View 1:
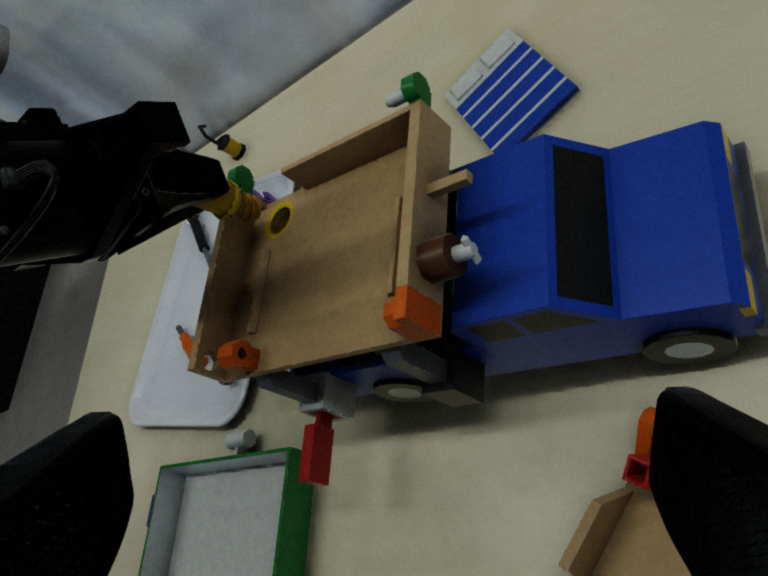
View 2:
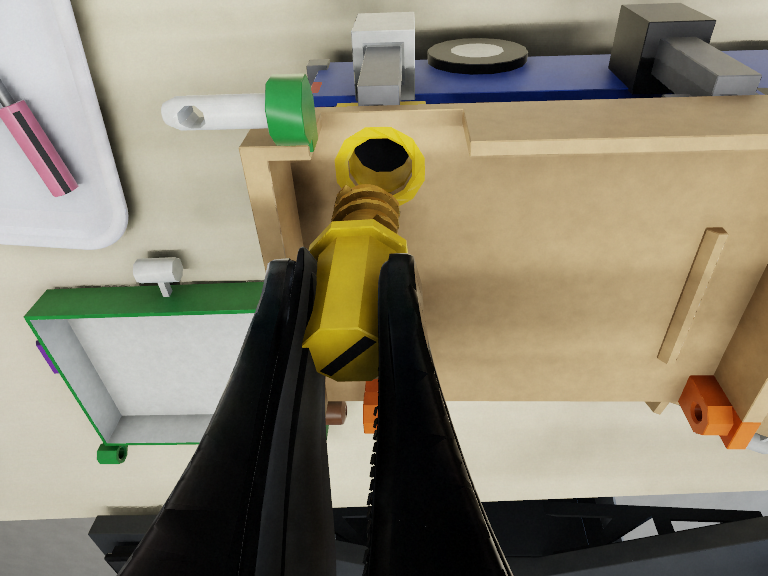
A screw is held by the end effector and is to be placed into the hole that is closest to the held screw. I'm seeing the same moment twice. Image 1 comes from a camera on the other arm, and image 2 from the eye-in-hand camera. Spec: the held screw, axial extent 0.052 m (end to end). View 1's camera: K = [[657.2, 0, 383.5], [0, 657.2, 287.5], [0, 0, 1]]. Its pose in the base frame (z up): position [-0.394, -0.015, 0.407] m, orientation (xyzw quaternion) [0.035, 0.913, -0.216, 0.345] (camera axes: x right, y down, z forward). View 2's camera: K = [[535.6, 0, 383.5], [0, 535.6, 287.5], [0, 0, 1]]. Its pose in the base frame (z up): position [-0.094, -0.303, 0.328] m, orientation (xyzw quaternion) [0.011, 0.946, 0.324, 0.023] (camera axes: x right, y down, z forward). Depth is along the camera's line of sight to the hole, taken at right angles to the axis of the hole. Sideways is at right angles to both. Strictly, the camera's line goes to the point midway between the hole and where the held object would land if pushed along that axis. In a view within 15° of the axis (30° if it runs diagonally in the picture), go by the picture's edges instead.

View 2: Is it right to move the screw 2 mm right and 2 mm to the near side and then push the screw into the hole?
Not yet. Swing the screw's rear end 9° to the near side, pivoting on its leading end. Then make that move, and slide it straight in.

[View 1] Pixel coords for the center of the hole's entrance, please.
[279, 219]

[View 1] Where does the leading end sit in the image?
[255, 211]

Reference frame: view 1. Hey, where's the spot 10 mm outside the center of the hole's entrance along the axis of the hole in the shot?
[267, 213]

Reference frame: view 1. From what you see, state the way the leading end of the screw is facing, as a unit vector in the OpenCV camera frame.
[0.68, 0.22, 0.70]

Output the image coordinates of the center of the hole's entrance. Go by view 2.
[379, 170]

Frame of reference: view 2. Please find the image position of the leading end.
[367, 204]

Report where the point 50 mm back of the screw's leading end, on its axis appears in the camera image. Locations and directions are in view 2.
[348, 348]

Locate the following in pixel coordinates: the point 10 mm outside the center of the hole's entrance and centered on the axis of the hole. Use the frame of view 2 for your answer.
[378, 185]

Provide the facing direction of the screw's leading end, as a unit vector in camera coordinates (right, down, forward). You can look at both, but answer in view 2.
[0.06, -0.73, 0.68]

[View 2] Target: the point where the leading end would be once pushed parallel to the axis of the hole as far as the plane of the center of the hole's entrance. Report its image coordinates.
[371, 175]

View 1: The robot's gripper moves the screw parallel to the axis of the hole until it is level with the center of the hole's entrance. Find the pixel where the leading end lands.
[276, 223]

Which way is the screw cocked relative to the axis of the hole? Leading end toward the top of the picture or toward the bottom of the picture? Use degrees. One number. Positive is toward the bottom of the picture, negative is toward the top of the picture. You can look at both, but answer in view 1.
-8

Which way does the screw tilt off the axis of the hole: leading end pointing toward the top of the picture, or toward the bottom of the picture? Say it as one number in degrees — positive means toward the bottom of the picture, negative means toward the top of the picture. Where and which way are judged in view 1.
-8
